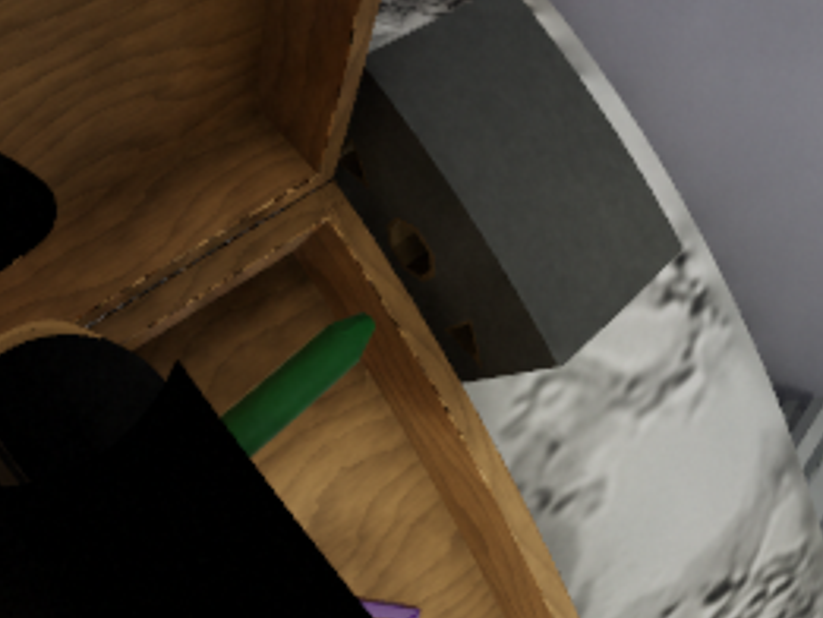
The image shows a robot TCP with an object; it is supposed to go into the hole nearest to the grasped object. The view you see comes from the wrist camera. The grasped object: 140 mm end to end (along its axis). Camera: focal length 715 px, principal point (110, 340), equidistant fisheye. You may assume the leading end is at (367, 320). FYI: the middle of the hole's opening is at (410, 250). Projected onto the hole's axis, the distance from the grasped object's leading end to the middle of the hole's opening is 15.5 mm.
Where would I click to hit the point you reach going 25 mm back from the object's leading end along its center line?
(275, 401)
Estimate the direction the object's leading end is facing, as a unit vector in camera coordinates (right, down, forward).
[0.78, -0.58, 0.24]
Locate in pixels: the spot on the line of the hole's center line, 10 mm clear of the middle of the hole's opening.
(373, 275)
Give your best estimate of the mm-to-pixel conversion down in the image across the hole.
5.2
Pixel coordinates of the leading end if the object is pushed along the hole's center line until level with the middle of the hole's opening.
(426, 278)
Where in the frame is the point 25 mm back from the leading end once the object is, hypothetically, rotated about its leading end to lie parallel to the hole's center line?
(262, 392)
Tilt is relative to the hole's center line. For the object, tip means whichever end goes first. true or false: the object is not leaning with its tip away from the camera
false
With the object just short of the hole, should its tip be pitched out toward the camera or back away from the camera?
Out toward the camera
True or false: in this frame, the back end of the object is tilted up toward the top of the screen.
False
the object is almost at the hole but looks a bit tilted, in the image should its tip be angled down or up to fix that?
its tip should be angled down.
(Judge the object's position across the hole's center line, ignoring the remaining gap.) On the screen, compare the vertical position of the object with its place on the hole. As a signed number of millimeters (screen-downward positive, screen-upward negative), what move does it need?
-6 mm
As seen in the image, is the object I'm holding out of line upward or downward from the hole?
downward
